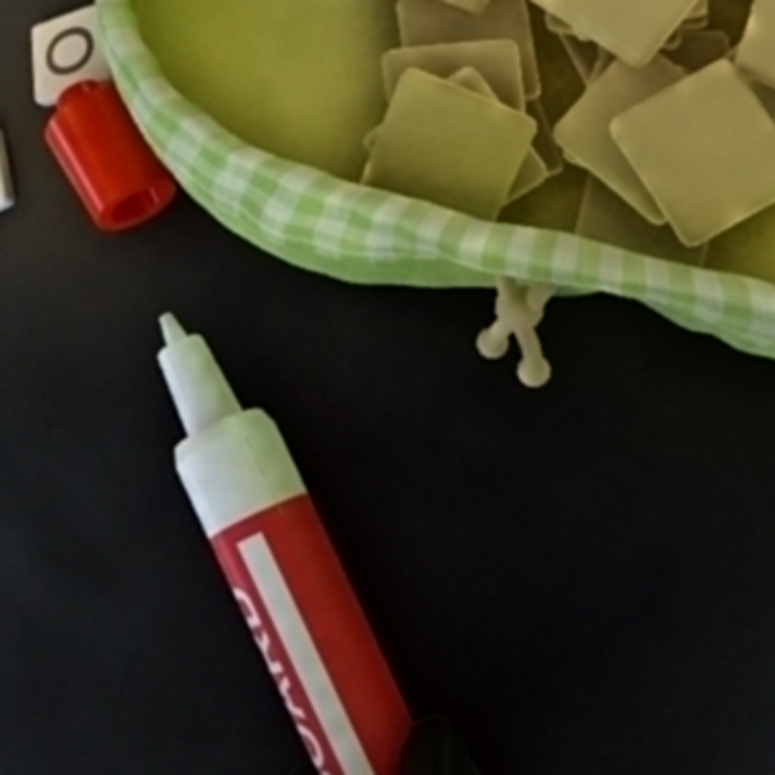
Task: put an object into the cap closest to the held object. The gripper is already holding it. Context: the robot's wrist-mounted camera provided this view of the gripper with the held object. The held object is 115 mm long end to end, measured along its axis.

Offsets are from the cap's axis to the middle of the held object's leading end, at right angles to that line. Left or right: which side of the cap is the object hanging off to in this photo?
left
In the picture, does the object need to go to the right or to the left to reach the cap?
It needs to go to the right.
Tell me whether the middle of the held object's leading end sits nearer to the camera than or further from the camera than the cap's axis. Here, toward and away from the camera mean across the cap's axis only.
nearer
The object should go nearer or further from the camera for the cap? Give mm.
Further, 7 mm.
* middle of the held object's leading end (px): [165, 315]
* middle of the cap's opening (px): [137, 205]
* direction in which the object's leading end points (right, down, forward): [-0.42, -0.91, -0.03]
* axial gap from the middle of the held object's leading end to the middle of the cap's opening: 24 mm
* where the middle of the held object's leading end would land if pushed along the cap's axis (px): [106, 202]
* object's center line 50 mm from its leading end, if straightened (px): [299, 575]
